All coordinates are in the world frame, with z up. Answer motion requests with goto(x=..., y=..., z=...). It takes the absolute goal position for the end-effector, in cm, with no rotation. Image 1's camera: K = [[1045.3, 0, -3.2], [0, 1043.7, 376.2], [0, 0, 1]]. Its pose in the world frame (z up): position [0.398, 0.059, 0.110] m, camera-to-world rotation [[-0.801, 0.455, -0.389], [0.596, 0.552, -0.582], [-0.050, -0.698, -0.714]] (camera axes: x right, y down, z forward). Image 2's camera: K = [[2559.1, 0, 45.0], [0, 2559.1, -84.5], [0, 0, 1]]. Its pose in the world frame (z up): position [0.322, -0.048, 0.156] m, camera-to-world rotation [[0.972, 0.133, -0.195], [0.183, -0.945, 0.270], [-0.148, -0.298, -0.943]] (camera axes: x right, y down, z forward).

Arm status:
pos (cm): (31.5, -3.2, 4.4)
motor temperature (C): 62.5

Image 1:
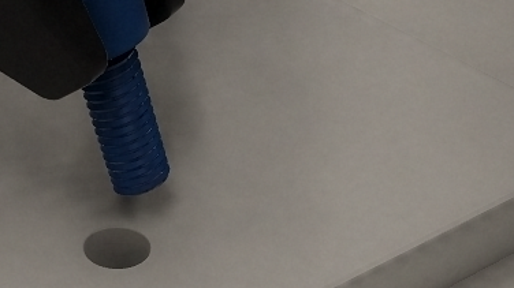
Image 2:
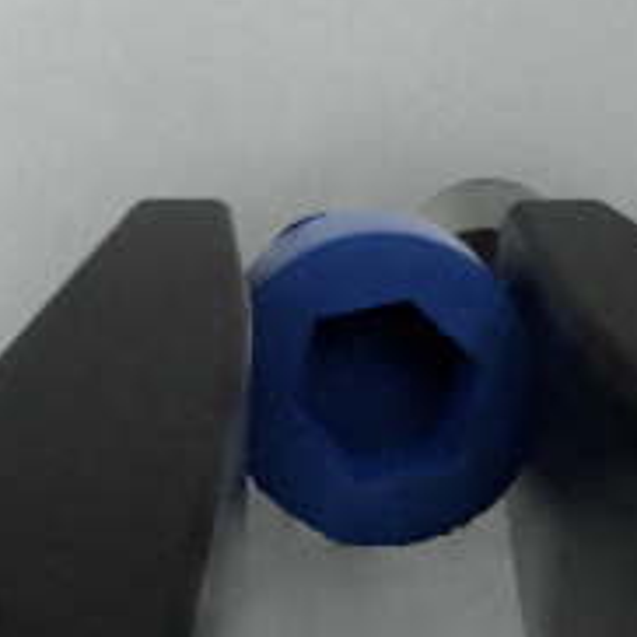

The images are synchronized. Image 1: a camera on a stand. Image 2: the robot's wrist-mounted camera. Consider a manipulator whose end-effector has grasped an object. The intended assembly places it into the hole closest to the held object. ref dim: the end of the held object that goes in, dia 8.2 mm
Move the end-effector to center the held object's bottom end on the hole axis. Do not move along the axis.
goto(x=32.2, y=-2.8, z=4.4)
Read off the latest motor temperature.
62.5 C
